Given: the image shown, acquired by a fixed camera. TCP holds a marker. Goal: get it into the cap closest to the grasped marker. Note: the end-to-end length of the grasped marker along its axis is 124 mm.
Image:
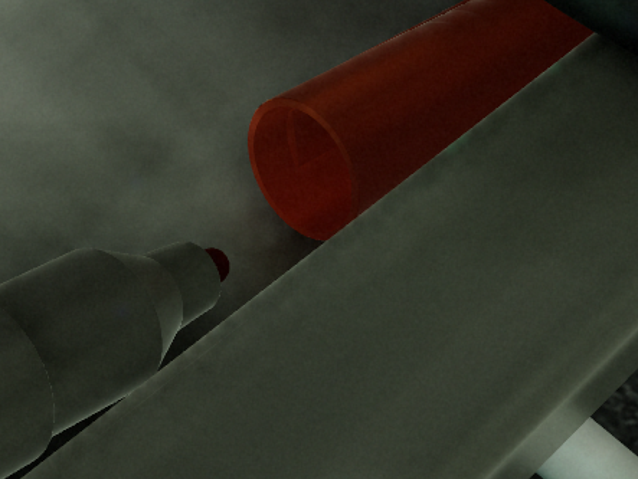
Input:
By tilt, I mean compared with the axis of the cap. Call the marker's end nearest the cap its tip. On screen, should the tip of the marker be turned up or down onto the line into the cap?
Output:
up
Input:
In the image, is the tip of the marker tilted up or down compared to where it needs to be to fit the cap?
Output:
down
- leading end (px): (222, 260)
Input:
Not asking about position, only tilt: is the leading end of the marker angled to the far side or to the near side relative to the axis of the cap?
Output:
far side
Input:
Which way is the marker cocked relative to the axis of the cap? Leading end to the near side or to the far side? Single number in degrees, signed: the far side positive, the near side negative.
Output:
8
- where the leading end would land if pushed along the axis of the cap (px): (339, 194)
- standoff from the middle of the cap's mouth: 17 mm
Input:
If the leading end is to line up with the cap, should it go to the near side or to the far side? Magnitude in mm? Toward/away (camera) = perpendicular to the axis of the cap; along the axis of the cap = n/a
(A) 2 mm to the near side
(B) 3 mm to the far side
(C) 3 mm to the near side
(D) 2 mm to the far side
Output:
B
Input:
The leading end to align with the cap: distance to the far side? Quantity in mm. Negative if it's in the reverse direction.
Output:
3
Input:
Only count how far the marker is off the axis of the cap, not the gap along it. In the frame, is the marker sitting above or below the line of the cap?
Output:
Below
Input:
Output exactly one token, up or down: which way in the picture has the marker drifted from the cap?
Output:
down
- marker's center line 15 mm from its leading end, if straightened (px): (105, 327)
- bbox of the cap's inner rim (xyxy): [253, 106, 351, 232]
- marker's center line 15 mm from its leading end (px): (113, 315)
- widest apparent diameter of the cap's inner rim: 136 px
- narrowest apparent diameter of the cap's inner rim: 83 px
